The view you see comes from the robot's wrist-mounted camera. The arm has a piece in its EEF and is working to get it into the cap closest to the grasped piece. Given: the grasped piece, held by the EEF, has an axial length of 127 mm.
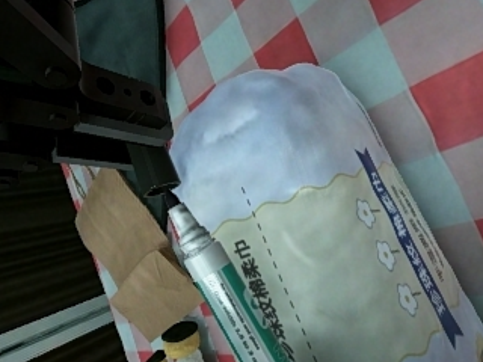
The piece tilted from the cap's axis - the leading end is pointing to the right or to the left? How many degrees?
9° left
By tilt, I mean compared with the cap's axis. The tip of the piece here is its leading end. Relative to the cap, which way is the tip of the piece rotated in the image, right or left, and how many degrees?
Left, 9 degrees
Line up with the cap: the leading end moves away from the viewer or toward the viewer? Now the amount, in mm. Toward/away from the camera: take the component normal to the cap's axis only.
Unclear from this view: probably between 4.0 mm toward and 8.0 mm away. A closer look or another angle would help.
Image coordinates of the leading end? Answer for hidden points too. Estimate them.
(166,190)
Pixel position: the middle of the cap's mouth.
(162,189)
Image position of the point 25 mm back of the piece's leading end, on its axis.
(198,246)
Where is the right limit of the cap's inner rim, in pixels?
(177,184)
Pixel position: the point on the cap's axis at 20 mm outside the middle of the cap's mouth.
(179,236)
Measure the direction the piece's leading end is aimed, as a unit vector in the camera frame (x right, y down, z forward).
[-0.50, -0.85, 0.14]
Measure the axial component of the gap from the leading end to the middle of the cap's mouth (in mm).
1.5
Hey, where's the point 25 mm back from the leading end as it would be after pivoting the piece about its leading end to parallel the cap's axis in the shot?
(189,251)
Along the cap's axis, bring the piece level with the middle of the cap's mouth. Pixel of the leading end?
(165,186)
